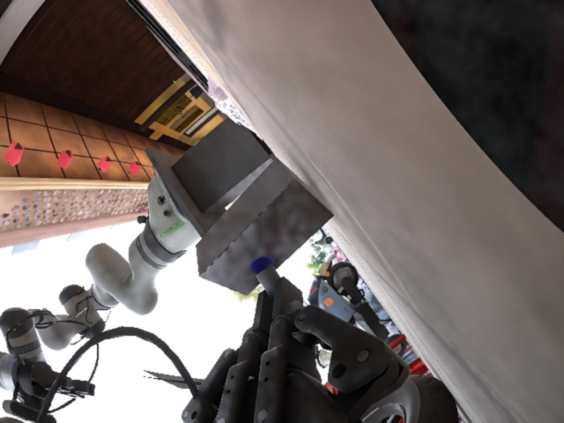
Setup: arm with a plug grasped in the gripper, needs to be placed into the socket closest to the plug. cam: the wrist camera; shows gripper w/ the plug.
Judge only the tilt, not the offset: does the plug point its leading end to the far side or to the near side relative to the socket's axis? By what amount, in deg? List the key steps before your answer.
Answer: If it were straight, the plug would be seen about 49° from end-on
It's seen about 82° from end-on
Its back end leans 82 - 49 = 33° to the far side, so its leading end points to the near side
Final answer: 33 deg to the near side
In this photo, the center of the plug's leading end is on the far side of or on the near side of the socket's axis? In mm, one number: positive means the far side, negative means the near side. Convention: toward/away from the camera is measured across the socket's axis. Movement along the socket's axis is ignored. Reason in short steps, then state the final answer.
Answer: Leading end at (263, 269), socket at (262, 265)
Gap along the axis ≈ 3.0 mm
Pushed straight in, it lands at (262, 266)
Its miss has a component of 1.4 px to the far side
Scale that way ≈ 0.9 px/mm
Offset = 1.4 / 0.9 = 1.6 mm
Final answer: 1.6
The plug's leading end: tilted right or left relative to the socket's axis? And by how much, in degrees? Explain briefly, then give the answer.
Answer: Leading end at (263, 269)
10 mm back along its center line: (271, 280)
If it were straight, that would be at (267, 279)
The difference has a component of 2.6 px right
At about 1.4 px/mm, that's 2.6 / 1.4 = 1.9 mm
Its back end leans asin(1.9 / 10) = 11° that way, so its leading end points left
Final answer: 11 deg left
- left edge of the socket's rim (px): (252, 269)
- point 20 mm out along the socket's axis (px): (270, 285)
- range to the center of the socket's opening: 18.6 cm
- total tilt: 34 deg
